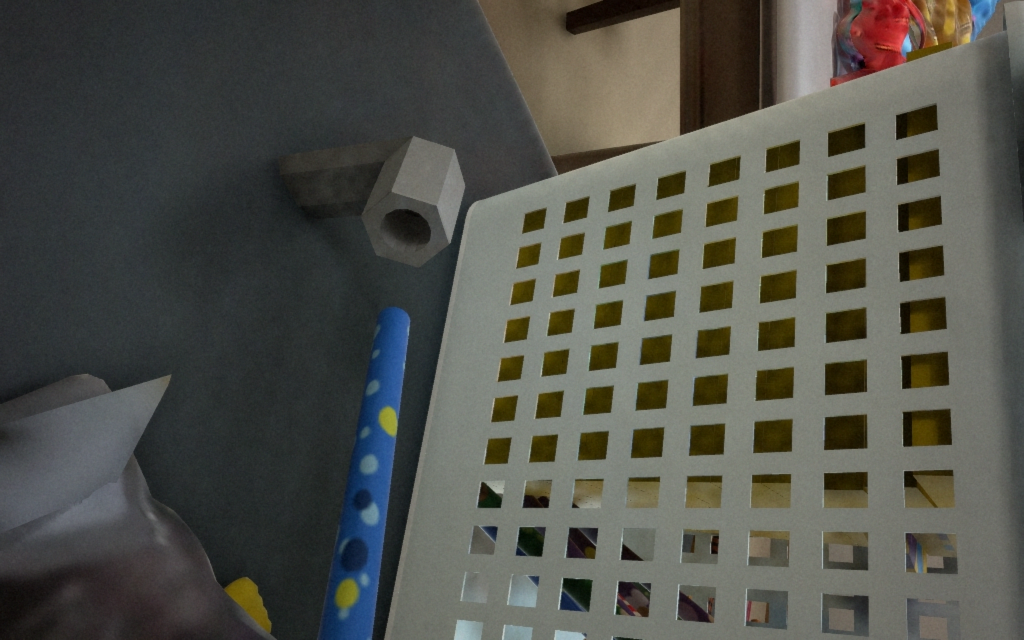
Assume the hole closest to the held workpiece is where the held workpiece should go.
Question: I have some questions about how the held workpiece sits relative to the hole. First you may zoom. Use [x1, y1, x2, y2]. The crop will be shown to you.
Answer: [210, 140, 510, 440]
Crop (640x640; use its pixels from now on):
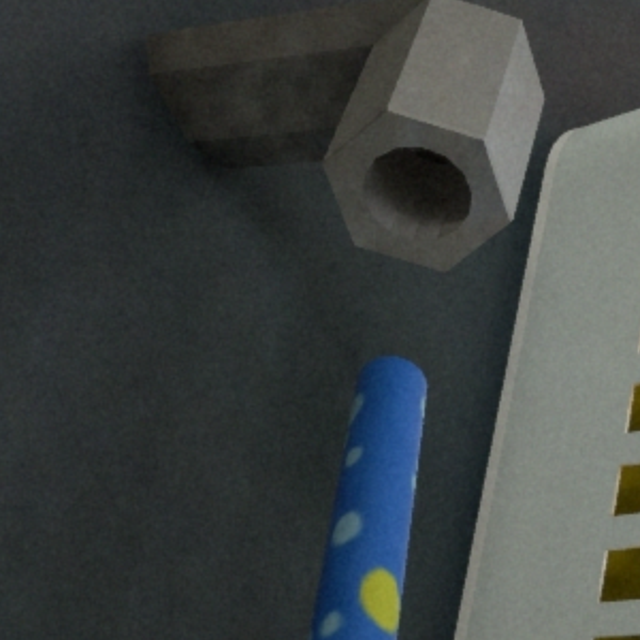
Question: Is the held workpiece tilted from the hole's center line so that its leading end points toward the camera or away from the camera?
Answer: Away
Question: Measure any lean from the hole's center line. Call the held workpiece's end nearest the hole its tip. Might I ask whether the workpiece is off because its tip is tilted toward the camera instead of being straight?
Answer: No
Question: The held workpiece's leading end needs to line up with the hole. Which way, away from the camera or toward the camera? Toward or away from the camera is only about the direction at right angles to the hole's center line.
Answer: Toward
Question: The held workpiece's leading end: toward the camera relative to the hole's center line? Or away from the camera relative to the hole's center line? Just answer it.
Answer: Away
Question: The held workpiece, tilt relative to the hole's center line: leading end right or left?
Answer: Left
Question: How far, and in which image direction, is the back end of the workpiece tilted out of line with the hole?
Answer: 5° to the right
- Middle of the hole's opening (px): (417, 194)
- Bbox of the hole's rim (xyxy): [363, 147, 471, 239]
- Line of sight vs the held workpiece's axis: 33°
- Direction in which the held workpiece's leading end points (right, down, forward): [-0.04, -0.53, 0.84]
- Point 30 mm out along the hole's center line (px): (351, 384)
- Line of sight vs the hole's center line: 35°
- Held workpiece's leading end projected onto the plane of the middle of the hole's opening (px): (416, 306)
